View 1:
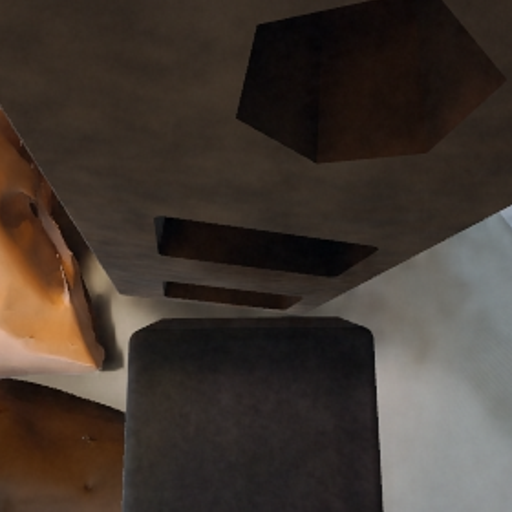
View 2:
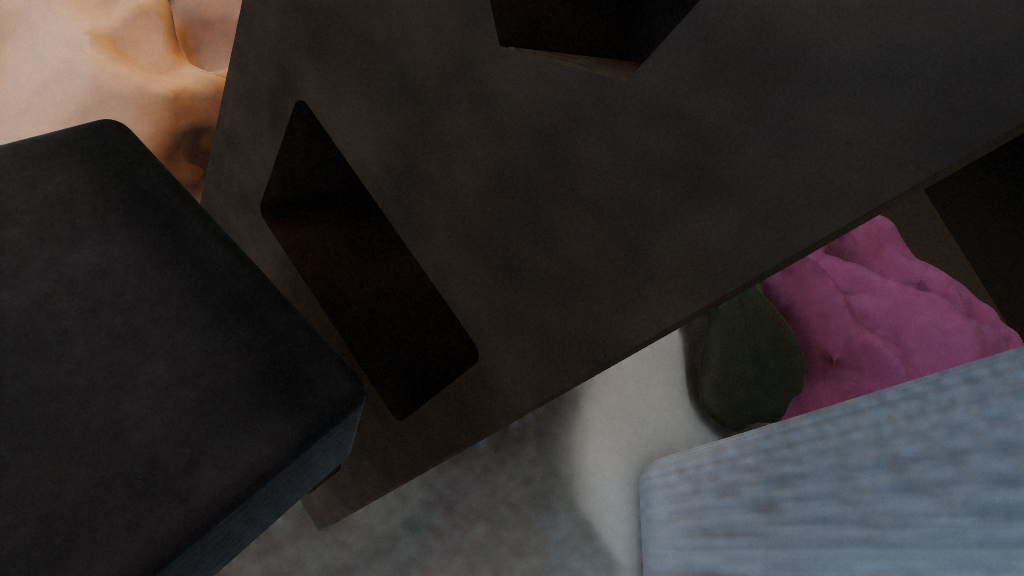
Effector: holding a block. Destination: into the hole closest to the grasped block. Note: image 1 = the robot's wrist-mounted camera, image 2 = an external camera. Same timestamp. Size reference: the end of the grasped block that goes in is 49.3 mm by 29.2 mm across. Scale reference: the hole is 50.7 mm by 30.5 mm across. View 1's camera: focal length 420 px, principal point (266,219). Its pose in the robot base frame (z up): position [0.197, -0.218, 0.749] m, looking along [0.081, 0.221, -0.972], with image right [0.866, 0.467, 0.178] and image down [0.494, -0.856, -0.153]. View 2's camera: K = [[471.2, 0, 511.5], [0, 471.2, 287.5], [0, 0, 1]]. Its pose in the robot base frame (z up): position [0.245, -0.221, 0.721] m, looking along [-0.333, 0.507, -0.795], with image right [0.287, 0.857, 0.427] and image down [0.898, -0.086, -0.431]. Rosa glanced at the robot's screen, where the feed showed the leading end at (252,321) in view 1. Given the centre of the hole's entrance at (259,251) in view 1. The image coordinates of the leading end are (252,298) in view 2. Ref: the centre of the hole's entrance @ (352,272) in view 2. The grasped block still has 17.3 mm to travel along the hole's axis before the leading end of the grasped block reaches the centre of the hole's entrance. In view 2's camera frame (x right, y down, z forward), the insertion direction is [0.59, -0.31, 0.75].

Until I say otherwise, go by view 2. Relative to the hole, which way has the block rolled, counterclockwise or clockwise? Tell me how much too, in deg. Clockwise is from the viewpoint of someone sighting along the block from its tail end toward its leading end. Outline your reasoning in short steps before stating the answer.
Across its leading end, its midline runs from (148,186) to (366,422)
Matched to the hole, that would run from (143,171) to (363,428)
So it's rolled about 8° counterclockwise
Answer: Counterclockwise, 8 deg
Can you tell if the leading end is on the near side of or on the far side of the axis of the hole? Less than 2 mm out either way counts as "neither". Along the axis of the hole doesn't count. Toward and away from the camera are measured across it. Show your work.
View 2: leading end at (252,298), hole at (352,272)
View 1: leading end at (252,321), hole at (259,251)
Let g be the gap along the axis, d the offset away from view 2's camera, and s the offset downward in view 2
s ≈ -1.1 mm
In view 2 it looks 14.1 mm out along the axis: 0.85 g + 0.53 d = 14.1
In view 1 it looks -0.4 mm across the axis (right is positive): -0.53 d + 0.85 s = -0.4
Solving: g = 17.2 mm, d = -1.0 mm
Answer: neither
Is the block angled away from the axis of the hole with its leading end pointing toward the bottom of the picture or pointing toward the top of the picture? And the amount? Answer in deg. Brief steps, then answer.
Leading end at (252,298)
20 mm back along its center line: (90,387)
If it were straight, that would be at (71,357)
The difference has a component of 35.7 px toward the bottom of the picture
At about 8.93 px/mm, that's 35.7 / 8.93 = 4.0 mm
Its tail end leans asin(4.0 / 20) = 12° that way, so its leading end points toward the top of the picture
Answer: Up, 12 deg
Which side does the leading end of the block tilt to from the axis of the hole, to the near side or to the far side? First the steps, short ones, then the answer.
If it were straight, the block would be seen about 69° from end-on
It's seen about 77° from end-on
Its tail end leans 77 - 69 = 8° to the far side, so its leading end points to the near side
Answer: Near side
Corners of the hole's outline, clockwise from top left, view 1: (153,214), (382,247), (335,278), (158,255)
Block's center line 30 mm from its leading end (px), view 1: (252,461)
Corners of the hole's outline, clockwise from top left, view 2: (298,91), (484,357), (398,424), (257,211)
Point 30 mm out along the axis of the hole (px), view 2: (149,341)
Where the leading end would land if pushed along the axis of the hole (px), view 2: (353,264)
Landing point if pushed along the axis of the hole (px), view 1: (258,249)
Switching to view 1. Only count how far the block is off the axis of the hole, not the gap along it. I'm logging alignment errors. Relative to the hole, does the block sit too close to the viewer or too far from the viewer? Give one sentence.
It sits too close to the viewer.
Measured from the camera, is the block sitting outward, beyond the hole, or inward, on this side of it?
Inward
